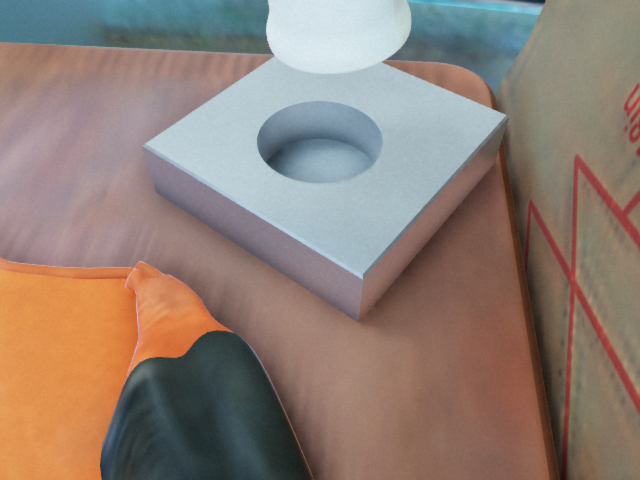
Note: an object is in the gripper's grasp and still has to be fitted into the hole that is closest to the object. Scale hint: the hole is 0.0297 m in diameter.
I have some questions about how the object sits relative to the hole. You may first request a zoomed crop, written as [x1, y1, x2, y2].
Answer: [150, 0, 470, 320]
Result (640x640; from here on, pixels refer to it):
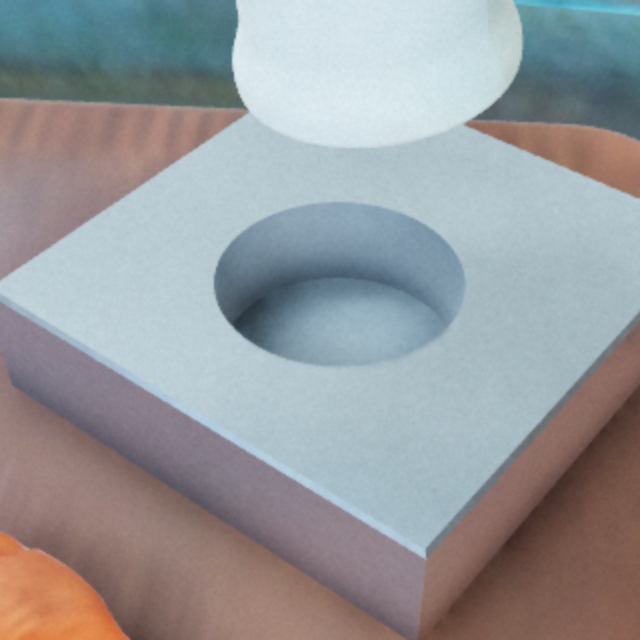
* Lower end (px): (377, 65)
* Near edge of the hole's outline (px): (336, 366)
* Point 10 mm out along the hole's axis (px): (340, 209)
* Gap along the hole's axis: 27.3 mm
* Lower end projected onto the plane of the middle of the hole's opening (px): (370, 277)
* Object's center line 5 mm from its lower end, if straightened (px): (379, 18)
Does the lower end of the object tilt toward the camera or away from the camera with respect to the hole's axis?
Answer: Away
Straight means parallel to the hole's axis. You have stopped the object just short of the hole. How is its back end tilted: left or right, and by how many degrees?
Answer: Left, 7°
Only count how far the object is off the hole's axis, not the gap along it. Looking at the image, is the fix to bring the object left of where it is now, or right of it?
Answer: The fix is to bring it left.
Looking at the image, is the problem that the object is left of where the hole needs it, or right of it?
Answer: It's right of it.
